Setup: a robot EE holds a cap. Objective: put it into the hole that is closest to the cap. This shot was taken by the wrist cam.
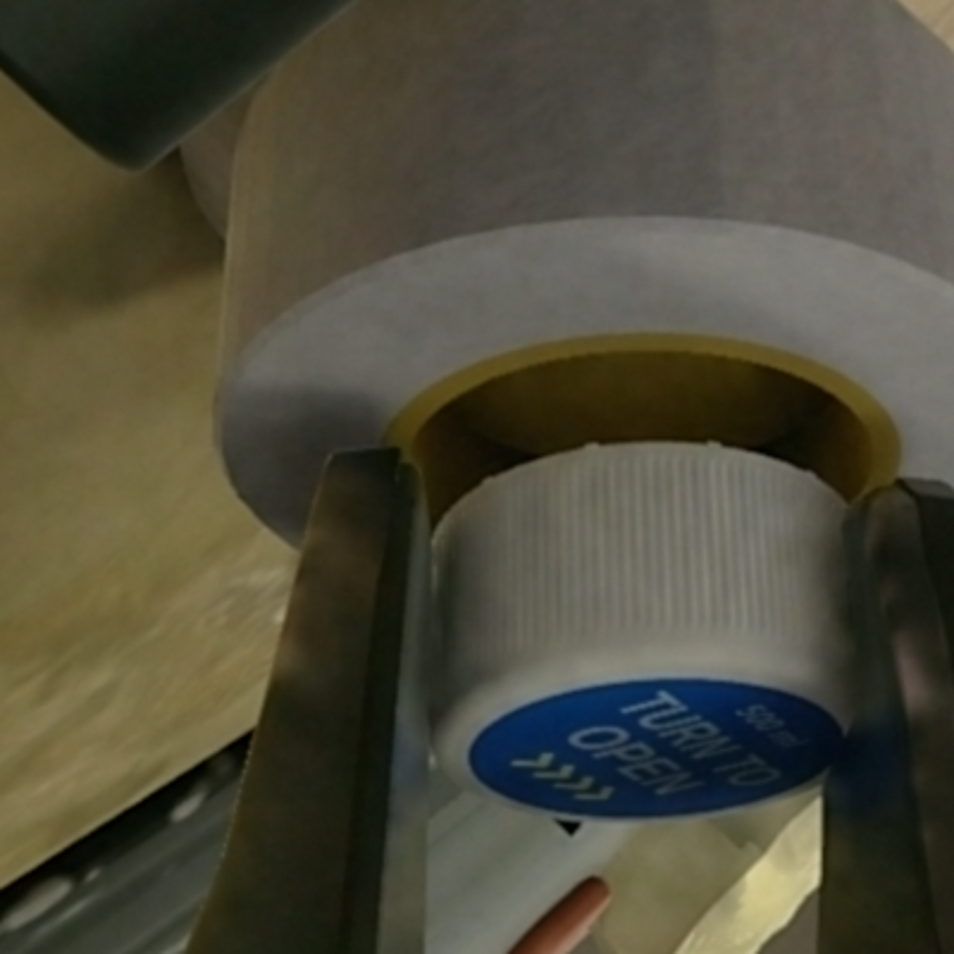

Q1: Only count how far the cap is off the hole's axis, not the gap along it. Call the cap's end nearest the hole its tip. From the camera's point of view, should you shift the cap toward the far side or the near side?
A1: The near side
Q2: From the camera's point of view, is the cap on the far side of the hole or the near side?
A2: The far side
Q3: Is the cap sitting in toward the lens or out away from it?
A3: out
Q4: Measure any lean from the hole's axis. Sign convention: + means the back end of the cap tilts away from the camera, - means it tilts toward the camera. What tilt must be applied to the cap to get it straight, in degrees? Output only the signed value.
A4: +4
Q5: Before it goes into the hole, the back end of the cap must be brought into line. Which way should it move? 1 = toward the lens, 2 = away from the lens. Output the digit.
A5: 2
